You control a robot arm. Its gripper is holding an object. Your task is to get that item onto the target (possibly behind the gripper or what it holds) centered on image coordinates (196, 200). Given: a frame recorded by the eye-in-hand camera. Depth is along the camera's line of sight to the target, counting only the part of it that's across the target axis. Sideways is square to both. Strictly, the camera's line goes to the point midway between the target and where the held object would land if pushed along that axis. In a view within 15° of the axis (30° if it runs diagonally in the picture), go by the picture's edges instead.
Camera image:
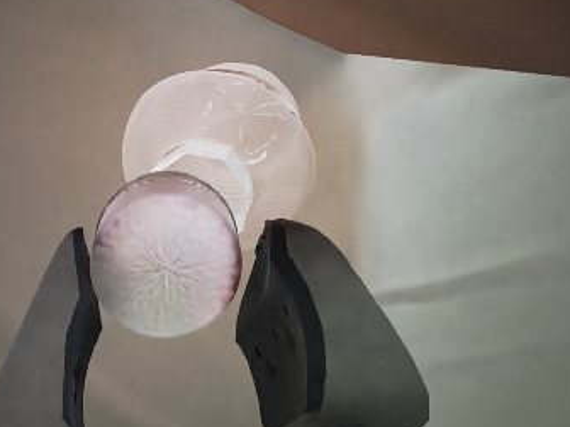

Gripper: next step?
Swing the object's tail end 8° to the left and 5° away from the viewer, pivoting on its leading end. Move the object 0.0024 m to the right and 0.0091 m toward the viewer. Then push it straight on.
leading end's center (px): (167, 240)
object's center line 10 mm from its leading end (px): (168, 253)
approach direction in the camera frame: [0.09, -0.12, 0.99]
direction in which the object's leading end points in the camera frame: [-0.07, -0.11, 0.99]
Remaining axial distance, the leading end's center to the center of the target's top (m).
Unclear when looking along the axis: about 0.0000 to 0.0150 m. A look from the side would settle it.
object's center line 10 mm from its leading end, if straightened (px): (160, 253)
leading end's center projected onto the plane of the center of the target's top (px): (173, 228)
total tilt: 9°
